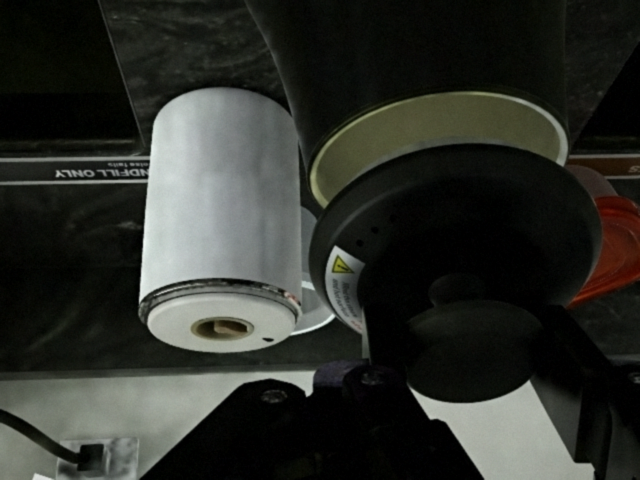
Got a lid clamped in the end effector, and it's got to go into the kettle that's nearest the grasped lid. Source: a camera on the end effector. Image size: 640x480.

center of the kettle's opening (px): (436, 175)
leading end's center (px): (446, 230)
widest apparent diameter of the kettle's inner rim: 248 px
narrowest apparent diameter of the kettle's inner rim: 132 px
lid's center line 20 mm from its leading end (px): (455, 283)
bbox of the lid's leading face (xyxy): [328, 135, 568, 304]
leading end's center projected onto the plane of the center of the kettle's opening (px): (436, 165)
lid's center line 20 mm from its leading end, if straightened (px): (456, 294)

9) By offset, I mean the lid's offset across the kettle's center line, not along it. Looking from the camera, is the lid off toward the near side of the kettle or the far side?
Near side

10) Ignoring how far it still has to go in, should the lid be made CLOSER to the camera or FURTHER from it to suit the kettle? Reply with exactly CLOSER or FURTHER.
FURTHER

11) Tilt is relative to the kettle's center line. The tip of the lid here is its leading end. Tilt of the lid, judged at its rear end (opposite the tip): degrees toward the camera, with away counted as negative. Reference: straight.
16°

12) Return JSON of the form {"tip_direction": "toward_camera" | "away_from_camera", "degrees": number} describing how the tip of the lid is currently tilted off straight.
{"tip_direction": "away_from_camera", "degrees": 16}

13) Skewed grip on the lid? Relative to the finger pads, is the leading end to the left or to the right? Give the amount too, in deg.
0 degrees
